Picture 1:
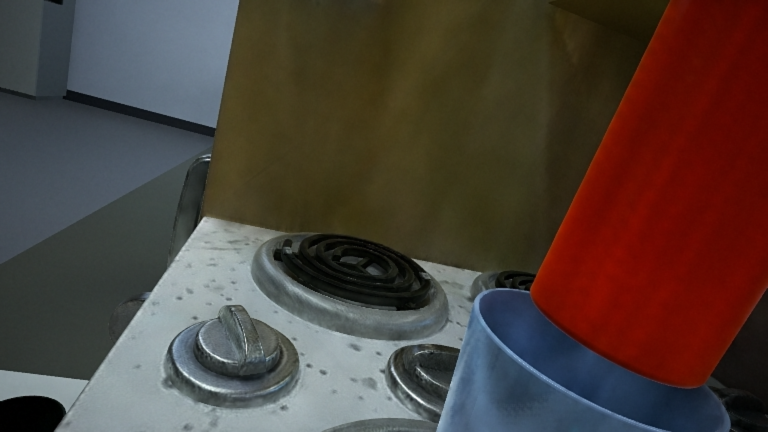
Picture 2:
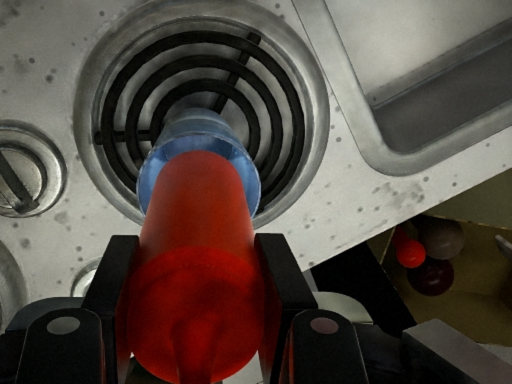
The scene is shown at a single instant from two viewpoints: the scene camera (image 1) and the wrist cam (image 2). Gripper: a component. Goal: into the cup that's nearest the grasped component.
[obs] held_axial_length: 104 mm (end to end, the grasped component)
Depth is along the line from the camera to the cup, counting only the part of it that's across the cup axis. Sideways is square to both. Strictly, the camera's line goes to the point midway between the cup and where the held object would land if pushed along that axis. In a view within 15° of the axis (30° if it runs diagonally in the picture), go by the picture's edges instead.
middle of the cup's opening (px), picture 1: [588, 347]
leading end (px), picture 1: [607, 333]
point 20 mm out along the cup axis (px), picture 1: [629, 257]
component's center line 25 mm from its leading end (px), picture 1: [670, 220]
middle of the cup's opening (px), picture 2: [199, 192]
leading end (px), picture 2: [199, 191]
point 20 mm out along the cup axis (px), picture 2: [199, 215]
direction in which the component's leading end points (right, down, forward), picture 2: [-0.10, -0.34, 0.93]
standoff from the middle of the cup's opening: 4 mm
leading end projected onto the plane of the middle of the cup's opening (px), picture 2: [199, 187]
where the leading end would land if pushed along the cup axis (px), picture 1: [599, 351]
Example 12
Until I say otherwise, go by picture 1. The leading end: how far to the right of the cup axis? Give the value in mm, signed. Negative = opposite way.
2
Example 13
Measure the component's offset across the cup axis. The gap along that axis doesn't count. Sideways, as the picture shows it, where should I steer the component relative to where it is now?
Further left
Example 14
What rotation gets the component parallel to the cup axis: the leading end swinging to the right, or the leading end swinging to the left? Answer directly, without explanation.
right
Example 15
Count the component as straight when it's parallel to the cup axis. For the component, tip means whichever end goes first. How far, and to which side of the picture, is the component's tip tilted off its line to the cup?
4° to the left
